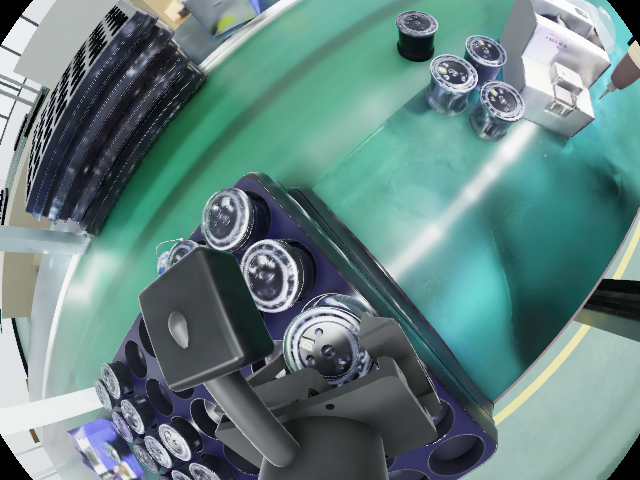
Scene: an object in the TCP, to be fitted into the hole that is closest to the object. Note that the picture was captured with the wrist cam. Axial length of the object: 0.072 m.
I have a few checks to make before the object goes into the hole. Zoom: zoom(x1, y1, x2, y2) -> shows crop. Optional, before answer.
zoom(260, 260, 400, 400)
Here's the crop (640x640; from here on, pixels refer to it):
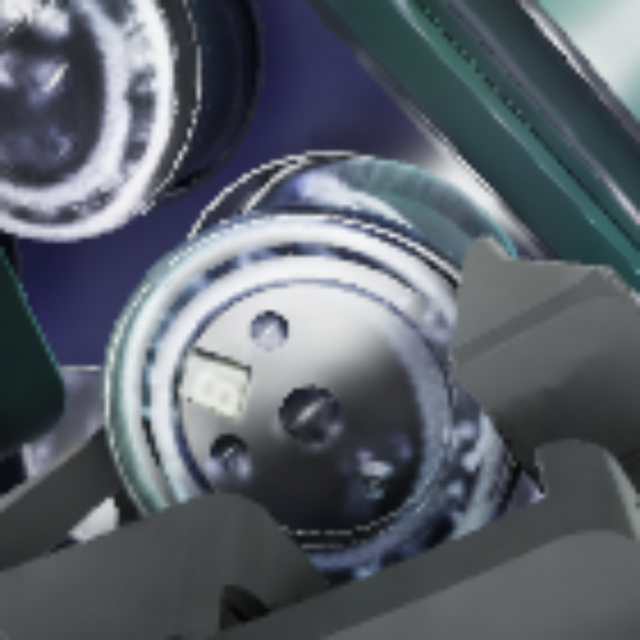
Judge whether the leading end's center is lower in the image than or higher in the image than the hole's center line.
Higher
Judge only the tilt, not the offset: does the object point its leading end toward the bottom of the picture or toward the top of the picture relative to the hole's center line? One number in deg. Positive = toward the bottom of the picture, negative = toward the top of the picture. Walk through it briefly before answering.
Leading end at [369, 314]
50 mm back along its center line: [330, 381]
If it were straight, that would be at [321, 383]
The difference has a component of 2.9 px toward the top of the picture
At about 5.11 px/mm, that's 2.9 / 5.11 = 0.6 mm
Its rear end leans asin(0.6 / 50) = 1° that way, so its leading end points toward the bottom of the picture
=> 1
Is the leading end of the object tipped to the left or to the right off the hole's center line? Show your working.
Leading end at [369, 314]
50 mm back along its center line: [330, 381]
If it were straight, that would be at [321, 383]
The difference has a component of 9.3 px to the right
At about 5.43 px/mm, that's 9.3 / 5.43 = 1.7 mm
Its rear end leans asin(1.7 / 50) = 2° that way, so its leading end points to the left
=> Left
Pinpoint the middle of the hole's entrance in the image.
[330, 312]
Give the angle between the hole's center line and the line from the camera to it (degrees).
19°
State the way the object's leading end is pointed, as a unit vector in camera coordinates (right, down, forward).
[0.22, 0.09, 0.97]
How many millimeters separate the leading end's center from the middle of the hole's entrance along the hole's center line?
Unclear from this far: about 0 to 23 mm. A closer look would help.
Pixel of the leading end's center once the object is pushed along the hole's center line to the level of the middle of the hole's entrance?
[375, 306]
